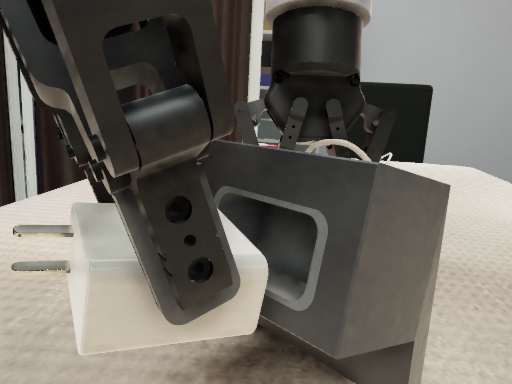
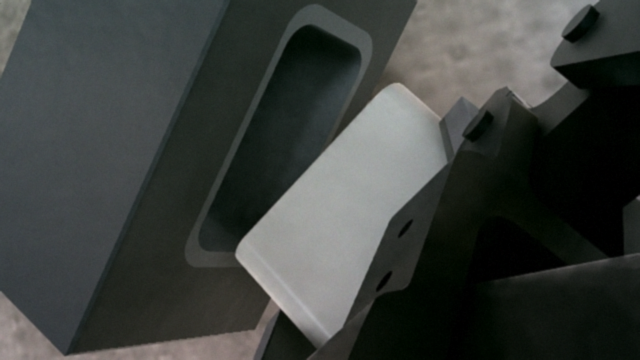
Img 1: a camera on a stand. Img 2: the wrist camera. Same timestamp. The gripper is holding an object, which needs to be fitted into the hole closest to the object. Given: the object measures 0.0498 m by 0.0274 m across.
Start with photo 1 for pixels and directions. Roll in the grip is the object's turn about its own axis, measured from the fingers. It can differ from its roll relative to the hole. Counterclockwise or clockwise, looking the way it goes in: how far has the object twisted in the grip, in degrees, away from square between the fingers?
clockwise, 12 degrees
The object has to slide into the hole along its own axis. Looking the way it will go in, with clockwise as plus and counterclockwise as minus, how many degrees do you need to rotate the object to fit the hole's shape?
-11°
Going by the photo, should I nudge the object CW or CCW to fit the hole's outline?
Nudge it 11° CCW.
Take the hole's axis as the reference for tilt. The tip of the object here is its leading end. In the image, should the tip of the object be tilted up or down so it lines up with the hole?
down
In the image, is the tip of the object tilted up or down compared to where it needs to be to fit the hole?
up
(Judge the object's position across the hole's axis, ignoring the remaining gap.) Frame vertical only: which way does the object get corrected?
Toward the top
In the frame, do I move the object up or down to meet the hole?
up
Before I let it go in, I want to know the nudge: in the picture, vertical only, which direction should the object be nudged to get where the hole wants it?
Up
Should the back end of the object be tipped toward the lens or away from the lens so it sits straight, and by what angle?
Toward the lens, 15°
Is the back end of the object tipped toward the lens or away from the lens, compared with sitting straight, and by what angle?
Away from the lens, 15°
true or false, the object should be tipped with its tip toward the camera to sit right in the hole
false
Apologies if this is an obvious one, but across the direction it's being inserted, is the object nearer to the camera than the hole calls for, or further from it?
further
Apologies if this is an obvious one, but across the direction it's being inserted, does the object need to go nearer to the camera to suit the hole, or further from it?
nearer
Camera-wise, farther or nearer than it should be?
Farther
